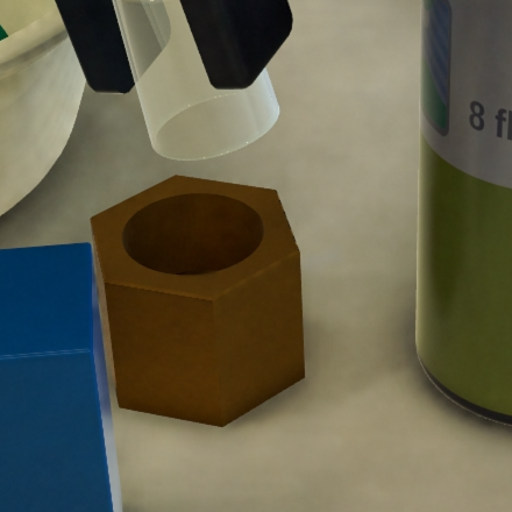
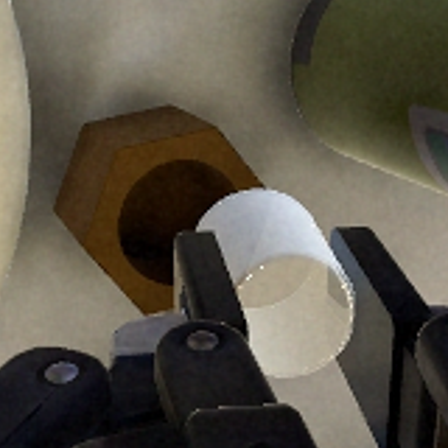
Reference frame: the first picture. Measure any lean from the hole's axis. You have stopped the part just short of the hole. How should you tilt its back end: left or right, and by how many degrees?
Right, 12°
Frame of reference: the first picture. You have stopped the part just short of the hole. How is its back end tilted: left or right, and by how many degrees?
Left, 12°
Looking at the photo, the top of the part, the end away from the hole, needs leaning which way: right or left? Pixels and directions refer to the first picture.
right
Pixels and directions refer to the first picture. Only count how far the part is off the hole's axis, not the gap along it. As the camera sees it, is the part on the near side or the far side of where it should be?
the near side
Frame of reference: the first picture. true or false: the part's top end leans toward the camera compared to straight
false
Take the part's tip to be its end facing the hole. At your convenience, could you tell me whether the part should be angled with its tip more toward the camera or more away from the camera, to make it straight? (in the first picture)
Away
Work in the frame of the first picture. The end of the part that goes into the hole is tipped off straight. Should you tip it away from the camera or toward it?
away
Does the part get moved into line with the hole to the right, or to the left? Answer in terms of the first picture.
left
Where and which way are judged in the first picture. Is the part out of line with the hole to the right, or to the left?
right
